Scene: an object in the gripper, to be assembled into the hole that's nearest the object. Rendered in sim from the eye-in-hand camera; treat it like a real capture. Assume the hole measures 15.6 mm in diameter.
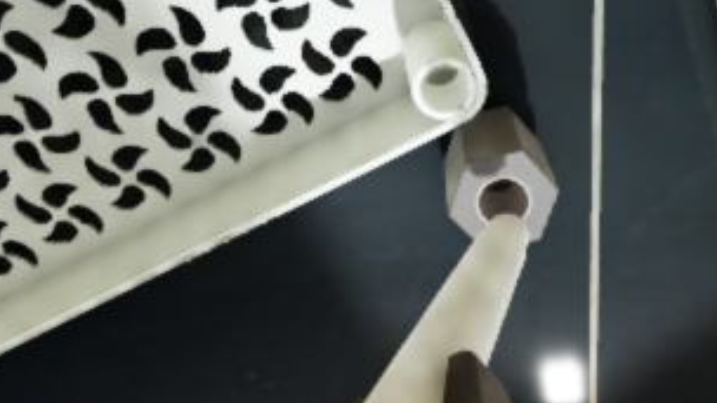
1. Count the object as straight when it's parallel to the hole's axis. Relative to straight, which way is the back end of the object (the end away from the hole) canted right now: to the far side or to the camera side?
Camera side
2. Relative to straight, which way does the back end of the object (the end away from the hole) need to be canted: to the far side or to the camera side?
Far side
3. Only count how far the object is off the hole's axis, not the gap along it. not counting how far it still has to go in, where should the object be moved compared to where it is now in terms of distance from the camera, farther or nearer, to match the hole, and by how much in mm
nearer, 2 mm
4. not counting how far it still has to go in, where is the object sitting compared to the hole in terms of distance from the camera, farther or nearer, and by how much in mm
farther, 2 mm
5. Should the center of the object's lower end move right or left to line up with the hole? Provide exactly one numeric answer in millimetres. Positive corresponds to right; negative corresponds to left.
1
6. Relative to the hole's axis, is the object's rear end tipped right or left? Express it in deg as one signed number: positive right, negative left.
-10
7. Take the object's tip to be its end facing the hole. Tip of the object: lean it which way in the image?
Left
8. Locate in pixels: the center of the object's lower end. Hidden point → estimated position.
(507, 234)
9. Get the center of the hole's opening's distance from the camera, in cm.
22.8 cm
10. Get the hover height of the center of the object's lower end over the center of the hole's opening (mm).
18 mm
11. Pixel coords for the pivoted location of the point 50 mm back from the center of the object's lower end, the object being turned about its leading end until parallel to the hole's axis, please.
(528, 327)
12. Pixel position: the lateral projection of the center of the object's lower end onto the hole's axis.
(509, 227)
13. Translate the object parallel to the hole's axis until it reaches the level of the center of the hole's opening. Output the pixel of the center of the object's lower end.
(501, 209)
